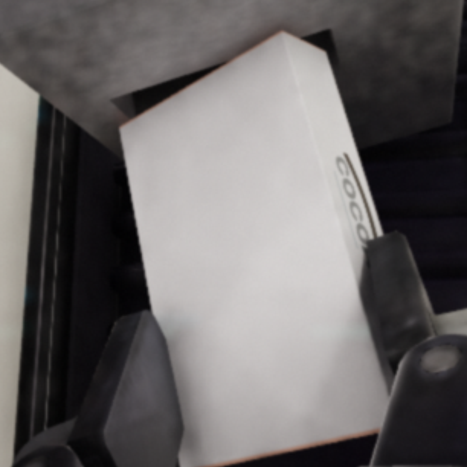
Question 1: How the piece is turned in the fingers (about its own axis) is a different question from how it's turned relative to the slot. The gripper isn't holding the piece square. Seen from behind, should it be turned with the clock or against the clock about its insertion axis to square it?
It should be turned with the clock.

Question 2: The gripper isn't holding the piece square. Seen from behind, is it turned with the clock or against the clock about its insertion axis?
It's turned against the clock.

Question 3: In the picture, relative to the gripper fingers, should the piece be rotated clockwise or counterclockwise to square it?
It should be rotated clockwise.

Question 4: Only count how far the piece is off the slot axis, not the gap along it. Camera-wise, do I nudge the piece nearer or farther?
nearer

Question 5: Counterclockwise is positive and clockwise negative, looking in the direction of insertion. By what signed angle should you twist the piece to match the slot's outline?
-25°

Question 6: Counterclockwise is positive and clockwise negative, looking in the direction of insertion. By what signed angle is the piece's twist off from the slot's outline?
+25°

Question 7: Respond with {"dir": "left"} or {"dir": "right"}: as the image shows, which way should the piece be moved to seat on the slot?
{"dir": "right"}

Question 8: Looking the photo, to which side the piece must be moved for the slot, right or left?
Right

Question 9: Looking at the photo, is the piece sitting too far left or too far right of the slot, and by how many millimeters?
Too far left, 2.4 mm
